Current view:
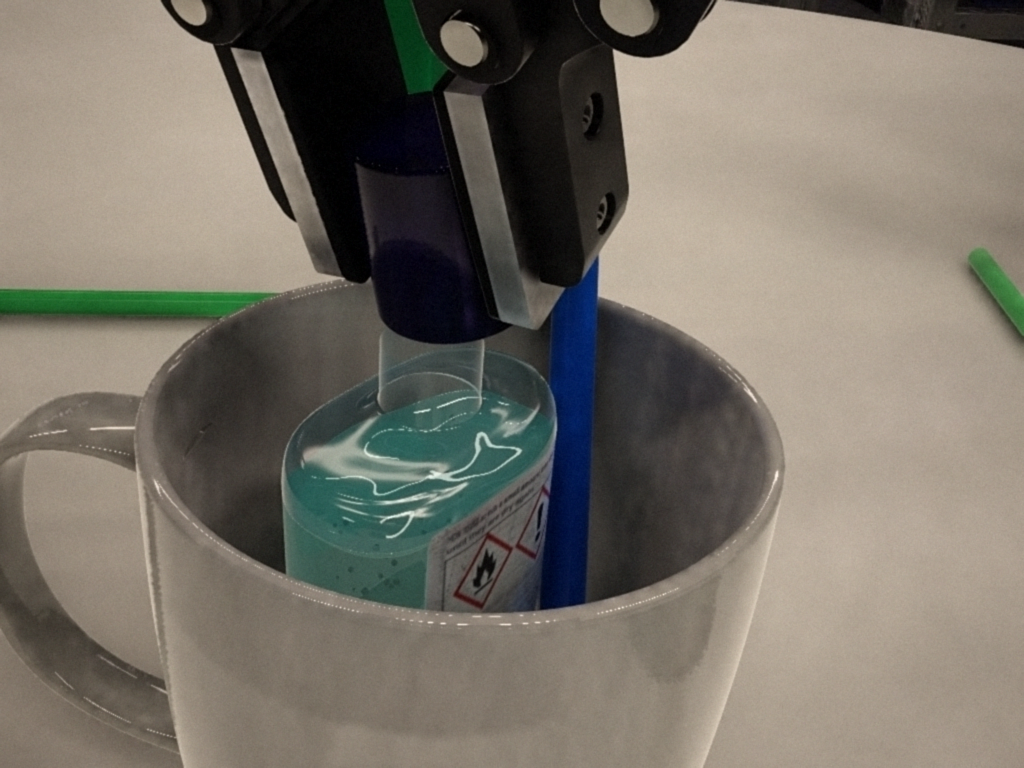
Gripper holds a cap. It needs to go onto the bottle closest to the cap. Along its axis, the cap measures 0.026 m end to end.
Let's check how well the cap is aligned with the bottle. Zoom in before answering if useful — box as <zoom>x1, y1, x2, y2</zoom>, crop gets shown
<zoom>180, 70, 670, 560</zoom>
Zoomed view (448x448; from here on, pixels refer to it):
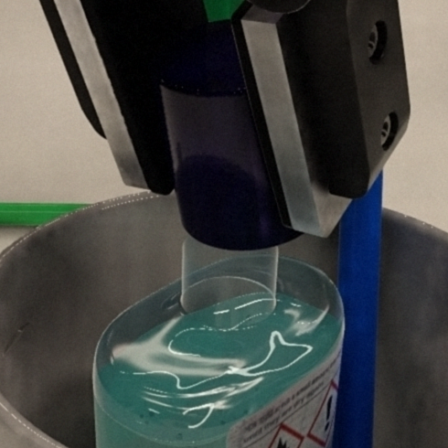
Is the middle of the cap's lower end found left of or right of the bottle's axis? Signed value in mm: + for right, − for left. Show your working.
Bottom at (253, 208), bottle at (227, 300)
Gap along the axis ≈ 17.3 mm
Pushed straight on, it lands at (247, 303)
Its miss has a component of 20.8 px right
Scale that way ≈ 6.18 px/mm
Offset = 20.8 / 6.18 = 3.4 mm
So: 3.4
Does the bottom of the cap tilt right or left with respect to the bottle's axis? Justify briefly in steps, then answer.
Bottom at (253, 208)
20 mm back along its center line: (236, 92)
If it were straight, that would be at (260, 84)
The difference has a component of 23.1 px left
At about 7.0 px/mm, that's 23.1 / 7.0 = 3.3 mm
Its top leans asin(3.3 / 20) = 9° that way, so its bottom points right
So: Right
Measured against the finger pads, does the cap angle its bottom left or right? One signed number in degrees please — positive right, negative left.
0
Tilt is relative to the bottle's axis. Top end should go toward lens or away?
away
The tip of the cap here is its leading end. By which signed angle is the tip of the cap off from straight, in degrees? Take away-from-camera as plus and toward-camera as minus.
+7°
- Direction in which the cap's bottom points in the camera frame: [0.09, 0.78, 0.63]
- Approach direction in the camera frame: [-0.07, 0.85, 0.52]
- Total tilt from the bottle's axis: 12°
